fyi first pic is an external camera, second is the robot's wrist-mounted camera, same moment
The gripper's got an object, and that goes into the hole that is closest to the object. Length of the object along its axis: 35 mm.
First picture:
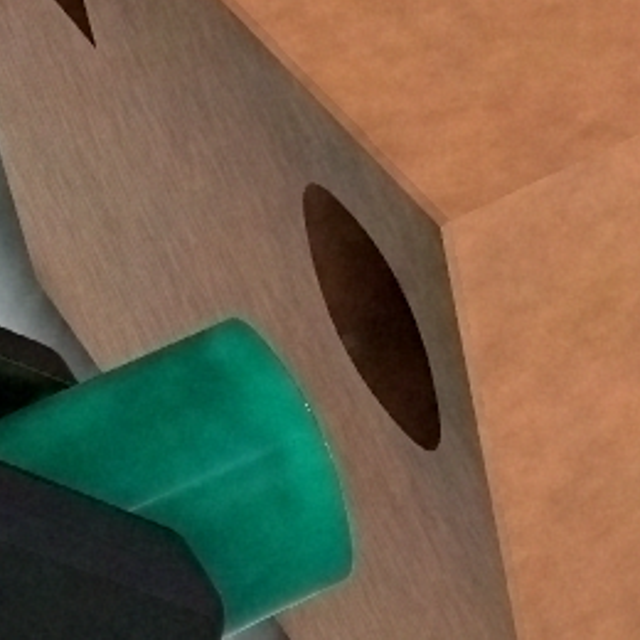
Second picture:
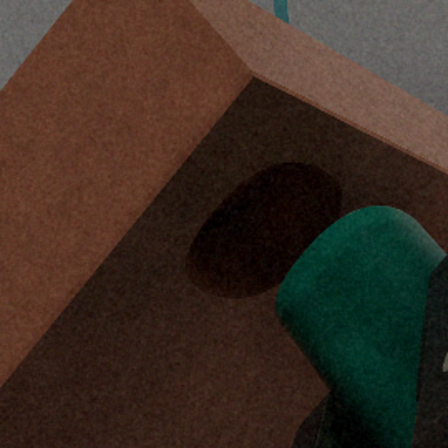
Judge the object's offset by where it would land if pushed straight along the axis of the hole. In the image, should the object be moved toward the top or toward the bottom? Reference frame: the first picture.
Top
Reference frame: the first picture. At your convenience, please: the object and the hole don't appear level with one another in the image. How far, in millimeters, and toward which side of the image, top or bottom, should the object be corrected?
Toward the top, 5.8 mm
